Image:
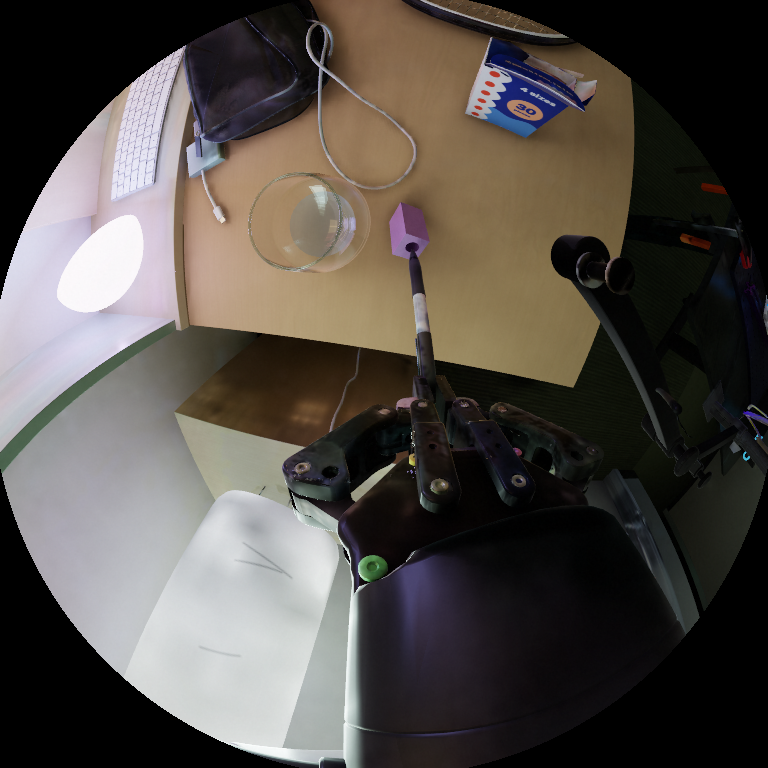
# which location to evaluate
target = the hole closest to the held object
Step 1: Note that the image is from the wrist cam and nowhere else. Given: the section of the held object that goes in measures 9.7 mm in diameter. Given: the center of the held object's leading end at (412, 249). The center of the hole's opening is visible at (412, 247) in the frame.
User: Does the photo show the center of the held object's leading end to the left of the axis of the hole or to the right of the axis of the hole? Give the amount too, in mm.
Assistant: left, 0.2 mm
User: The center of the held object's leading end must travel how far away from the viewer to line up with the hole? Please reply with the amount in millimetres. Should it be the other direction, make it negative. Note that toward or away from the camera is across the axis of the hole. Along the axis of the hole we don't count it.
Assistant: -0.3
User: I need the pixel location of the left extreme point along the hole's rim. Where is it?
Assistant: (405, 248)
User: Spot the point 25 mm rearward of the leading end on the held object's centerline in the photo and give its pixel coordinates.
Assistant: (415, 271)
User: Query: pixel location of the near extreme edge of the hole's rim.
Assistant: (411, 242)
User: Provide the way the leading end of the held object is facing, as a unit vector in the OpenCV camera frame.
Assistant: [-0.04, -0.95, 0.32]
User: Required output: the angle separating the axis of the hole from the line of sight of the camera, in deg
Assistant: 41 deg
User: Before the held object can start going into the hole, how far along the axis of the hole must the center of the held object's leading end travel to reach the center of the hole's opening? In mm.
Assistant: 2.2 mm
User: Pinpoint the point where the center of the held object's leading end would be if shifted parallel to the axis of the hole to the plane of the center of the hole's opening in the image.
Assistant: (411, 247)
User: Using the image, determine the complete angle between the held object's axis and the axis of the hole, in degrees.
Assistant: 2 deg
